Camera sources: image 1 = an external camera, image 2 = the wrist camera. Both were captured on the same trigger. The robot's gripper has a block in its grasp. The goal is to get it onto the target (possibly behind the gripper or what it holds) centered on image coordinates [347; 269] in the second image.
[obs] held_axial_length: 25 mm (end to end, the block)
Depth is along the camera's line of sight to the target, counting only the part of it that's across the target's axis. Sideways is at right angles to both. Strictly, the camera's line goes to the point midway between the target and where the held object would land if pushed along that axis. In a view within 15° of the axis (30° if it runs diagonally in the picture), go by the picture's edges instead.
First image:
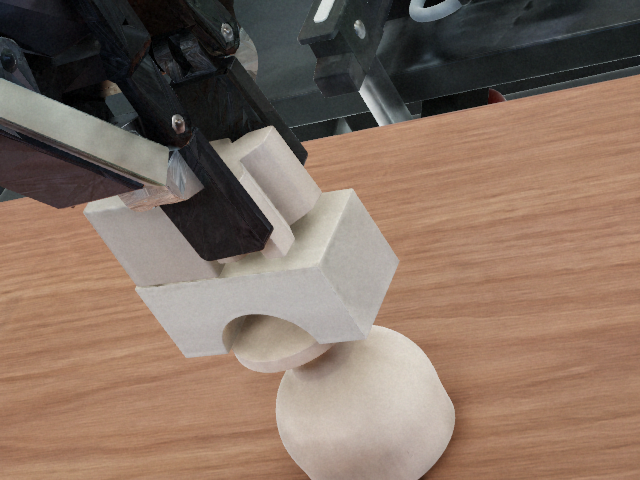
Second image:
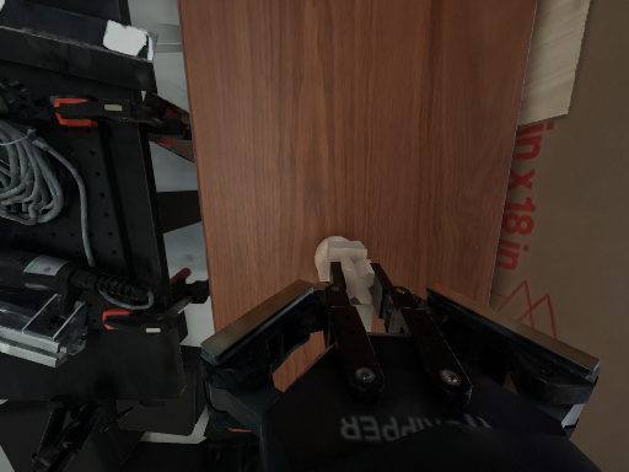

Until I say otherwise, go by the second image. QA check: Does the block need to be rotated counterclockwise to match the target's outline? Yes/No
Yes
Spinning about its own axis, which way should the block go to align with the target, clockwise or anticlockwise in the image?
It should go anticlockwise.
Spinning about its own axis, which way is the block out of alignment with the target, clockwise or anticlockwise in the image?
It's out clockwise.
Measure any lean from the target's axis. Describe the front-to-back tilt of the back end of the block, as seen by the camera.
Leaning away from the camera
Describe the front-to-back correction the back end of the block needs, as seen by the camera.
Leaning toward the camera
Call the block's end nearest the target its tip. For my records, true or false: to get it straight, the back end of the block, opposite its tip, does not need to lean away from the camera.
True
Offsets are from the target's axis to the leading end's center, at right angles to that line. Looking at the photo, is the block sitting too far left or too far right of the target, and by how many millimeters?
Too far right, 2.8 mm
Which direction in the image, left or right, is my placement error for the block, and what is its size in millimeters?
Right, 2.8 mm
